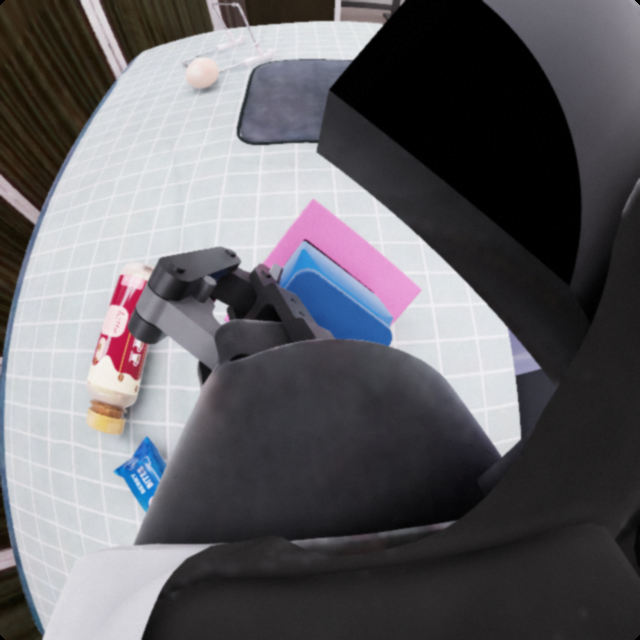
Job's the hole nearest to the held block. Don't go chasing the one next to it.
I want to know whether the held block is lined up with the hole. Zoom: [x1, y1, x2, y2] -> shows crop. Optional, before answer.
[210, 190, 440, 420]
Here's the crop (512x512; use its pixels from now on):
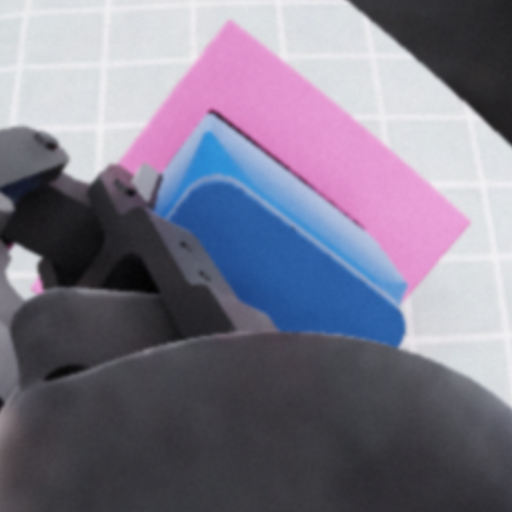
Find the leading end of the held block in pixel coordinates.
x=229, y=259
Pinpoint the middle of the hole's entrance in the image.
x=229, y=248
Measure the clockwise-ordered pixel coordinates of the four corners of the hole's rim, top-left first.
x=211, y=107, x=368, y=230, x=245, y=373, x=90, y=267
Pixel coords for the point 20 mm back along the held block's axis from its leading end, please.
x=231, y=283
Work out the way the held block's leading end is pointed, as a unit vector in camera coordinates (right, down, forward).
[-0.04, -0.36, 0.93]
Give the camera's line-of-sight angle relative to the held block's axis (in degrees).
19°
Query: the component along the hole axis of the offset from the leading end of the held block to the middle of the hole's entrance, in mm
23 mm
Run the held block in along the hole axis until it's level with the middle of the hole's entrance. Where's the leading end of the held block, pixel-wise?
x=226, y=237
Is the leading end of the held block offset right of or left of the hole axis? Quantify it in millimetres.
0 mm
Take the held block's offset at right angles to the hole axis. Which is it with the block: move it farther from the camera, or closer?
Move it farther from the camera, 4 mm.
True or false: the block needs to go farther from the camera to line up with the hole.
True
